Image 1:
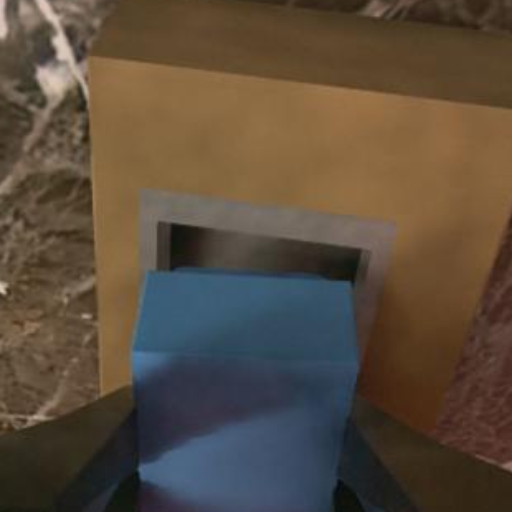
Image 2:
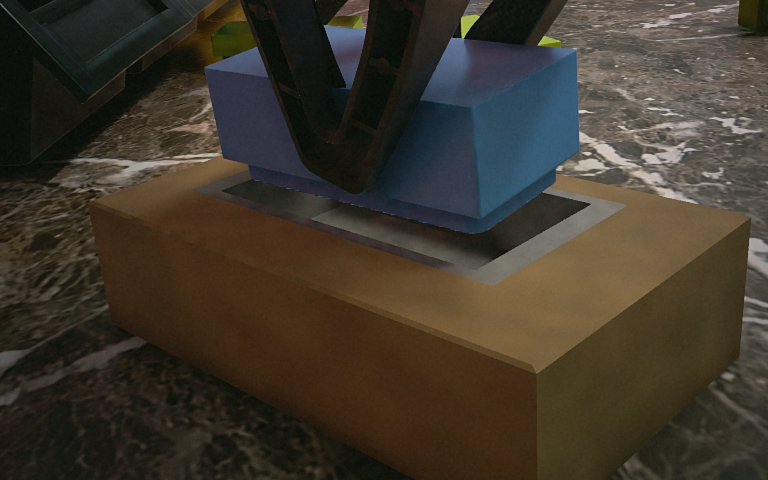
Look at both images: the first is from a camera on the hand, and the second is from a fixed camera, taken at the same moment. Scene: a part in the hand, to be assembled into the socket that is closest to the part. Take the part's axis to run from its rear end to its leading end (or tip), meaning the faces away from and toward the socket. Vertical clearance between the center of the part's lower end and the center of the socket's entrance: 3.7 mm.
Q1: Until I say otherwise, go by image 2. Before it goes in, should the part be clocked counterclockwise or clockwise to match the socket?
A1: clockwise

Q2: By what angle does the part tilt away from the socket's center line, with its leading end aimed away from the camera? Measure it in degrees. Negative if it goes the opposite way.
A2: 3

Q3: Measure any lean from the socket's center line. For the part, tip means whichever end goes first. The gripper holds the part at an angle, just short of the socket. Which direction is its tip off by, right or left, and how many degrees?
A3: Right, 3 degrees

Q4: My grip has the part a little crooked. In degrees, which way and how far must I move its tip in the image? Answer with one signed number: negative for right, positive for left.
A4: 3°
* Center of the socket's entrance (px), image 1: (245, 384)
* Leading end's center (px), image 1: (241, 398)
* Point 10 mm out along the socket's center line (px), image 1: (239, 423)
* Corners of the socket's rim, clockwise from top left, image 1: (157, 220), (372, 249), (311, 506), (151, 482)
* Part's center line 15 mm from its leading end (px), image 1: (238, 460)
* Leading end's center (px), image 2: (395, 178)
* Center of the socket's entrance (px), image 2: (395, 197)
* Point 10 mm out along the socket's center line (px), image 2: (392, 147)
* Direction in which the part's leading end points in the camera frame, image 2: [0.12, 0.89, 0.44]
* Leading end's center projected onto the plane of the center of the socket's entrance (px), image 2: (396, 196)
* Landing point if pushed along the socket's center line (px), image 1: (244, 384)
